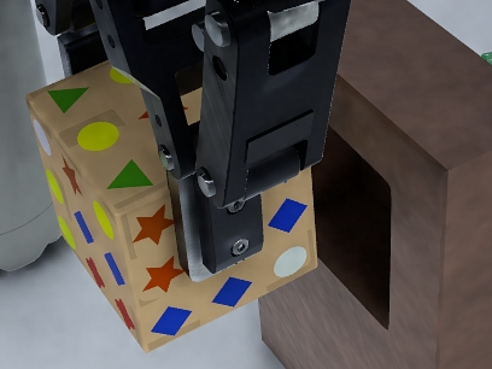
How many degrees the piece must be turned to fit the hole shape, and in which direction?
2° counterclockwise

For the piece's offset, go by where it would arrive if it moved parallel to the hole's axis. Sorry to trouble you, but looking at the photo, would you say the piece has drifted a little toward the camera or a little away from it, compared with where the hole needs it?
toward

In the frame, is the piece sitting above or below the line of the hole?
Above

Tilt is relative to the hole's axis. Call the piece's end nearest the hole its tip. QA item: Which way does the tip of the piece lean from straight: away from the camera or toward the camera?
The tip leans 2° toward the camera.
